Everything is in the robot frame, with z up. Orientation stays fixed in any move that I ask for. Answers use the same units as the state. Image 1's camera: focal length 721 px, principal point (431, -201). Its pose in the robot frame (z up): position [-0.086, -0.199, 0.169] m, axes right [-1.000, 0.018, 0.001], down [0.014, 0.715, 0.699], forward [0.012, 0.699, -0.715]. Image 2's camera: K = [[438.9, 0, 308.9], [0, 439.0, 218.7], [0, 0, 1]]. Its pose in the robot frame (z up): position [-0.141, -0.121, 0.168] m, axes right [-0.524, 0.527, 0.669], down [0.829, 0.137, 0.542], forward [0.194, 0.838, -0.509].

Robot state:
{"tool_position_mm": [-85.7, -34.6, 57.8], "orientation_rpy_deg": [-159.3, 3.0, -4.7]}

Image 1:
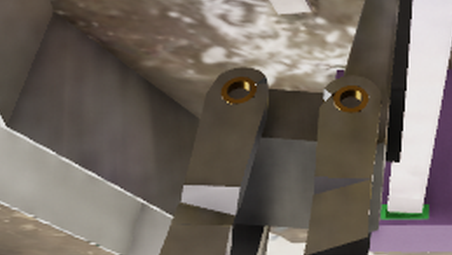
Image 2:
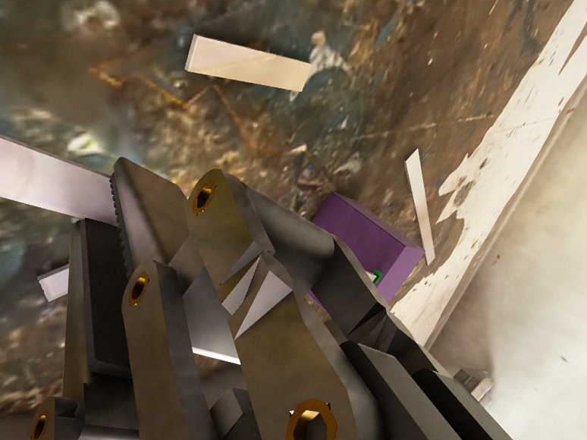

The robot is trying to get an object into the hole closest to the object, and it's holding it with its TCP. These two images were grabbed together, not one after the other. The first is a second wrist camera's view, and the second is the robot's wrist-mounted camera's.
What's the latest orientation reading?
[-159.3, 3.0, -4.7]
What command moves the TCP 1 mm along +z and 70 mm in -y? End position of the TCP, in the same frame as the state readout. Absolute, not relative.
[-85.7, -104.6, 58.8]
